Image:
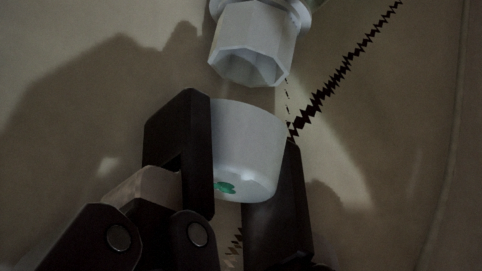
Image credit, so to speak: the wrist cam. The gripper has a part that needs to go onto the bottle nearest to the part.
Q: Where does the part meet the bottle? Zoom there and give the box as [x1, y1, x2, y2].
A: [170, 10, 370, 210]
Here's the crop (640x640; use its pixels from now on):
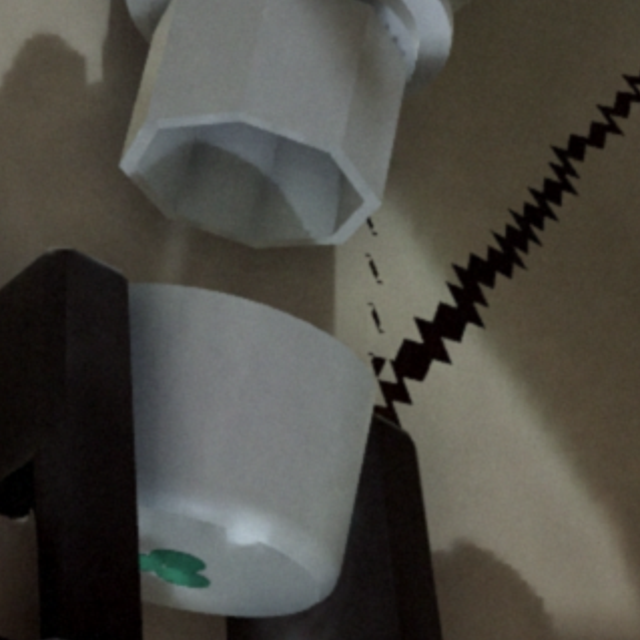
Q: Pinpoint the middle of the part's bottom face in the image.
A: (211, 364)
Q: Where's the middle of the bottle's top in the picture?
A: (247, 185)
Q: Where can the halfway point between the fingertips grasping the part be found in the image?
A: (185, 397)
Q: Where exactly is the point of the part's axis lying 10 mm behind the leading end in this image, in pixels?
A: (187, 466)
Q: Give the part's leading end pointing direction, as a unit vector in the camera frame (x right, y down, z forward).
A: [0.21, -0.90, 0.38]
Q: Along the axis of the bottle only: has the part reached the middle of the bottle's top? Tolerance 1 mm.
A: no
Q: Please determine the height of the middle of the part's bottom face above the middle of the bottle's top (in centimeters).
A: 1.74
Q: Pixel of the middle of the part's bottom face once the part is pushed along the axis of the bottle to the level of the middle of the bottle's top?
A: (250, 199)
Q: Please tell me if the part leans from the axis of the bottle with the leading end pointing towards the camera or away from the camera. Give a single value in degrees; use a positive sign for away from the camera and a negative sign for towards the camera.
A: 0
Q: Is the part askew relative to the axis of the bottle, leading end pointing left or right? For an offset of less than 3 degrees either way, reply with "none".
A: none
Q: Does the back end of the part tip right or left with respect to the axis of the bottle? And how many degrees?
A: 0 degrees
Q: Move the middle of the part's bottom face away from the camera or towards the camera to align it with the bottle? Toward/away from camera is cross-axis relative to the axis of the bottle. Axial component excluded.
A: towards
